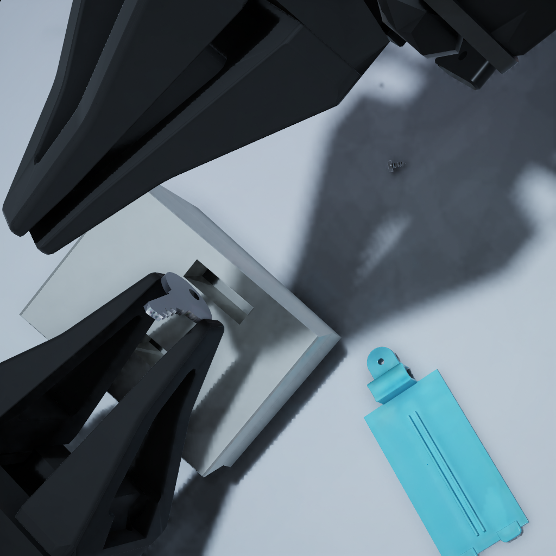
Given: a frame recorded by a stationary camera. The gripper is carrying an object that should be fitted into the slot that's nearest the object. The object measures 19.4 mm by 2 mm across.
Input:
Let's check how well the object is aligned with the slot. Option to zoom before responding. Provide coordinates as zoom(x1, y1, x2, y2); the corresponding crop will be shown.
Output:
zoom(130, 190, 320, 380)
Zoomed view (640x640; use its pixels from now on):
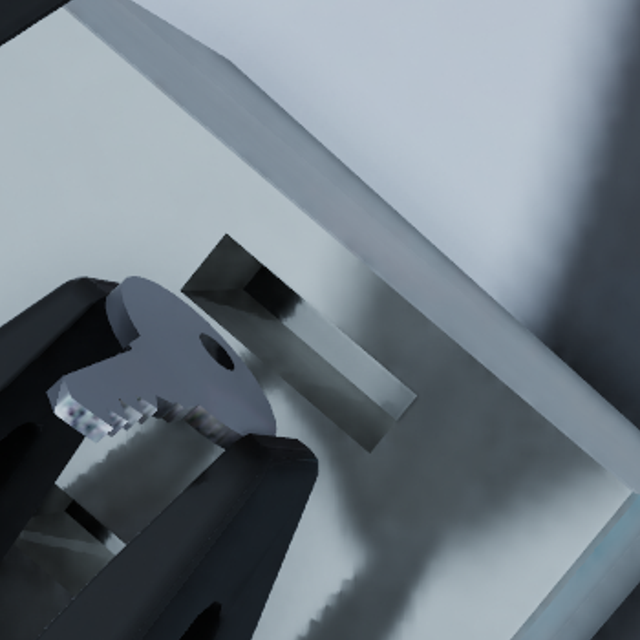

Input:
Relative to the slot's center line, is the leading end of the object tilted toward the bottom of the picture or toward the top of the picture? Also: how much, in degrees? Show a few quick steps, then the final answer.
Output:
Leading end at (223, 354)
30 mm back along its center line: (115, 392)
If it were straight, that would be at (135, 361)
The difference has a component of 31.0 px toward the bottom of the picture
At about 11.87 px/mm, that's 31.0 / 11.87 = 2.6 mm
Its back end leans asin(2.6 / 30) = 5° that way, so its leading end points toward the top of the picture
So: Up, 5 degrees

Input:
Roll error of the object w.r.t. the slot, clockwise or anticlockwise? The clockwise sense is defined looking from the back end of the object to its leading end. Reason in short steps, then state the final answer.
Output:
Across its leading end, its midline runs from (186, 310) to (261, 398)
Matched to the slot, that would run from (180, 317) to (267, 391)
So it's rolled about 9° clockwise
So: Clockwise

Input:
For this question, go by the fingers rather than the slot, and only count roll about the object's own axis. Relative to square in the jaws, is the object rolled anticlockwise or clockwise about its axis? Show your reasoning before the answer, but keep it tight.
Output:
Across its leading end, its midline runs from (186, 310) to (261, 398)
Square in the fingers, that would run from (180, 317) to (267, 391)
So it's rolled about 9° clockwise
So: Clockwise

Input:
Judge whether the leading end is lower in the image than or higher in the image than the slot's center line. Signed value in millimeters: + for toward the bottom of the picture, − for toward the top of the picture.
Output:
0.5

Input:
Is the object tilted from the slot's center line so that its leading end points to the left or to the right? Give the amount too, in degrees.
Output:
Right, 3 degrees

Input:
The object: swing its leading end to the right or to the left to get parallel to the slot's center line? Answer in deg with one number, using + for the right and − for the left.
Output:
-3
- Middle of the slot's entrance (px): (297, 342)
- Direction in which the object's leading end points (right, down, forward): [0.25, -0.09, 0.96]
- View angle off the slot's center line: 13 degrees

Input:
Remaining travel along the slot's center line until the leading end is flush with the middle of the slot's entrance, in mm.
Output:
Hard to tell from nearly end-on: probably 25 to 70 mm. A side view would settle it.
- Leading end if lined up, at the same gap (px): (220, 348)
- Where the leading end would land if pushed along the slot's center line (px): (300, 348)
